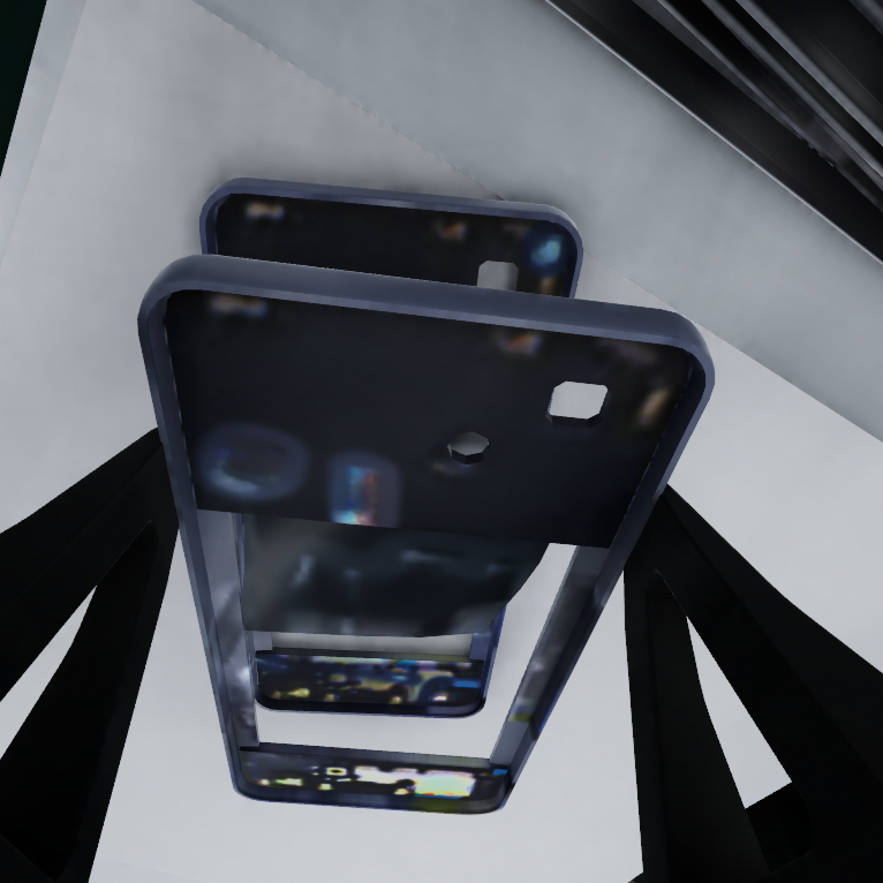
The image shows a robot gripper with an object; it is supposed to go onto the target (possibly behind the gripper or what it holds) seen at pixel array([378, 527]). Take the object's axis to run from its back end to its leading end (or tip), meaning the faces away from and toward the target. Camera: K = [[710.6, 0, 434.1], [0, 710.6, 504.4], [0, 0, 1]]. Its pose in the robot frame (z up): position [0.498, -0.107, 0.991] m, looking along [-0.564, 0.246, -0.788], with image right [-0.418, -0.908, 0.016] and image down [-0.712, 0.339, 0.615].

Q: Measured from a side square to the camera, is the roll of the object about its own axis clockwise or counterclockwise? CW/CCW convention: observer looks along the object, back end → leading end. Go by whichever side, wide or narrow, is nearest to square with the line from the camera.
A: Clockwise
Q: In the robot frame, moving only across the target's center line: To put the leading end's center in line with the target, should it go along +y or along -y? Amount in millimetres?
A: 6.7 mm +y
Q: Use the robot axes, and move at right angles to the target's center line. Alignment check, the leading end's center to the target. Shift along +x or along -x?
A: -x
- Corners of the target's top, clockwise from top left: [190, 178], [595, 215], [483, 722], [250, 712]
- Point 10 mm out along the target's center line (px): [376, 553]
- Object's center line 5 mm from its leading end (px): [391, 650]
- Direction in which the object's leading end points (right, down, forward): [0.02, -0.72, 0.69]
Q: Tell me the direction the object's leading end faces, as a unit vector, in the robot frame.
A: [0.12, -0.09, -0.99]
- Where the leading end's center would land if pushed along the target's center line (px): [397, 512]
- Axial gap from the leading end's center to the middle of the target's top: 40.3 mm
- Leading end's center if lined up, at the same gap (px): [370, 645]
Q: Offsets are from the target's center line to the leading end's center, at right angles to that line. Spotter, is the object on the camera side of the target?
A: Yes
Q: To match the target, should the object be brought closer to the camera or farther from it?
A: Farther
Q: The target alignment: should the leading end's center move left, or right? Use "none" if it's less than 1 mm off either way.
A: Left
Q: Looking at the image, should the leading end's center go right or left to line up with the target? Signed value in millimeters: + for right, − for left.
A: -4.7
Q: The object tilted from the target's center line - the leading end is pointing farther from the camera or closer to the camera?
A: Closer
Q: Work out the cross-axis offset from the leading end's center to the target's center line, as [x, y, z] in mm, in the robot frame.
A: [-2.4, 6.7, 0.0]
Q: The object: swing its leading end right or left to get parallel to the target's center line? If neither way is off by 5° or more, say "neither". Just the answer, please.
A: neither
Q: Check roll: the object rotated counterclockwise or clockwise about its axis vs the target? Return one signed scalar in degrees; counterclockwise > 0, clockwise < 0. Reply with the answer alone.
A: -2
